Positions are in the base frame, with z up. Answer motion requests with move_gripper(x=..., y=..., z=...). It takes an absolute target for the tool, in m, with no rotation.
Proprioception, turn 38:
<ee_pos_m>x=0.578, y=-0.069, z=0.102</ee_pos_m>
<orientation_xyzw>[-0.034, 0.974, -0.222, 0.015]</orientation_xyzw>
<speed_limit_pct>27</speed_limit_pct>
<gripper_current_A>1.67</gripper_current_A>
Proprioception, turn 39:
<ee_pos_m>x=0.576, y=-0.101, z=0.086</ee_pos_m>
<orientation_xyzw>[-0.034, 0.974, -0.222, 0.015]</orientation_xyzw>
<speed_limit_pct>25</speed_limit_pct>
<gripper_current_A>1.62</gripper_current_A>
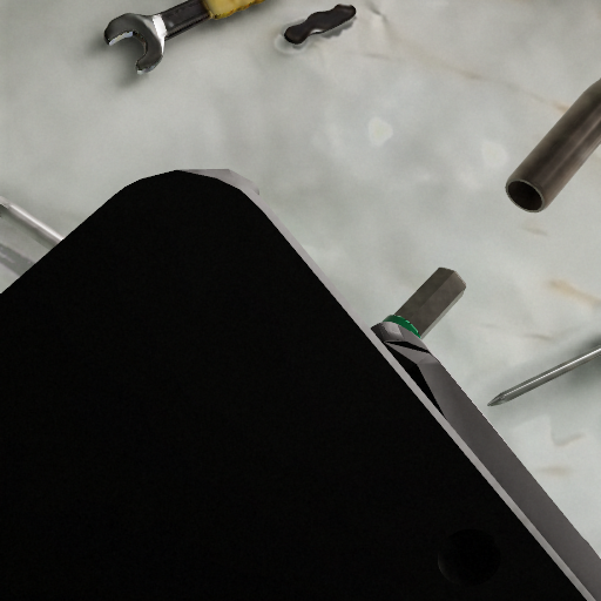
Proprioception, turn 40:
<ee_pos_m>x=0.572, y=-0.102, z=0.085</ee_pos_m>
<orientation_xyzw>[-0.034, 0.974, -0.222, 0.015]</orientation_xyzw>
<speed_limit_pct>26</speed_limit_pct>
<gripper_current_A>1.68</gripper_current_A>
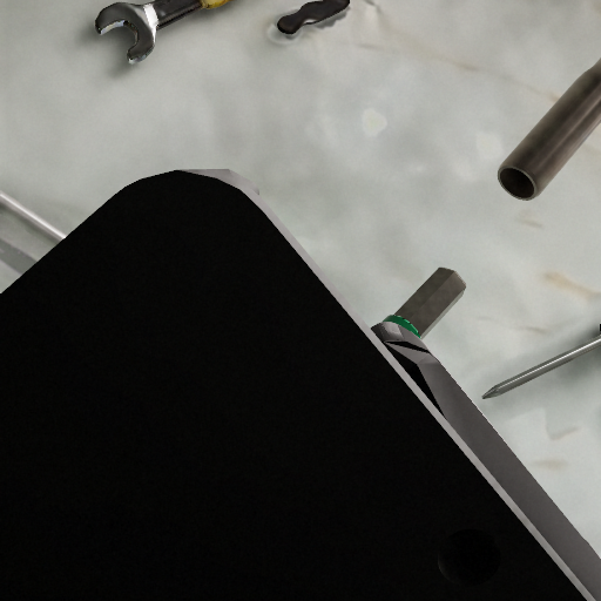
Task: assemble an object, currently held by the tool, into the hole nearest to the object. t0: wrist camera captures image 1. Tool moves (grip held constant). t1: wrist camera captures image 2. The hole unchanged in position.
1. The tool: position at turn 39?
x=0.576, y=-0.101, z=0.086
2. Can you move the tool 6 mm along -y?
move_gripper(x=0.572, y=-0.108, z=0.085)
